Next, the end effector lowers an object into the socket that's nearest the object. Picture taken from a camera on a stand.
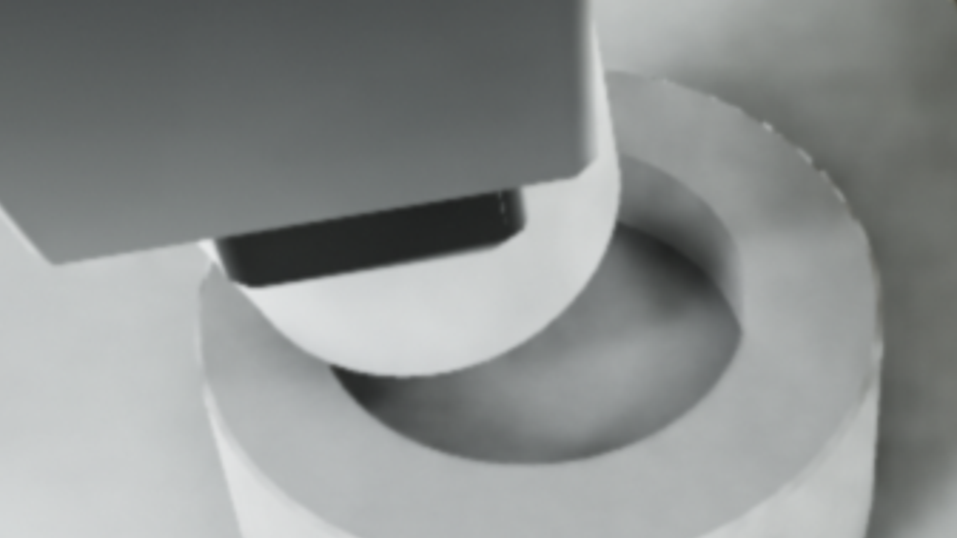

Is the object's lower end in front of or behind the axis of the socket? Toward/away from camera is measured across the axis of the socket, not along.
Behind

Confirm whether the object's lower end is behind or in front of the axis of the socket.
Behind

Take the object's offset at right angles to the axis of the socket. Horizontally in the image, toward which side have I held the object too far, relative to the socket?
The left.

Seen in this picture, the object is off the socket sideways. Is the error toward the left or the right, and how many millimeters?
Toward the left, 8.4 mm

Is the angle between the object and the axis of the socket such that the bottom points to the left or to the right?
Right

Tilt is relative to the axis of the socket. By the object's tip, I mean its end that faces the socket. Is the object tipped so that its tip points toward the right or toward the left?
Its tip points toward the right.

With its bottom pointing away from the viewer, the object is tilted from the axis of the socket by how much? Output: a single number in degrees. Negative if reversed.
11

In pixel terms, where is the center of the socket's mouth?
[526, 290]

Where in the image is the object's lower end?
[423, 202]

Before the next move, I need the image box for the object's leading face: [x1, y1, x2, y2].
[238, 43, 621, 378]

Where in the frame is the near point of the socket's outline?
[552, 464]

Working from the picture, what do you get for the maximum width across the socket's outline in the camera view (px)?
434 px

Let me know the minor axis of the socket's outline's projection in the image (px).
323 px

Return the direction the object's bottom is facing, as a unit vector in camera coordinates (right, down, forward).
[0.35, 0.56, 0.75]

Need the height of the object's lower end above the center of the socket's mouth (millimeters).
5.8 mm

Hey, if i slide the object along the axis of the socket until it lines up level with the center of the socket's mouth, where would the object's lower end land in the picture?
[430, 243]

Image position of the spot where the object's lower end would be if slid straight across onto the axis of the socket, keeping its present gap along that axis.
[521, 248]
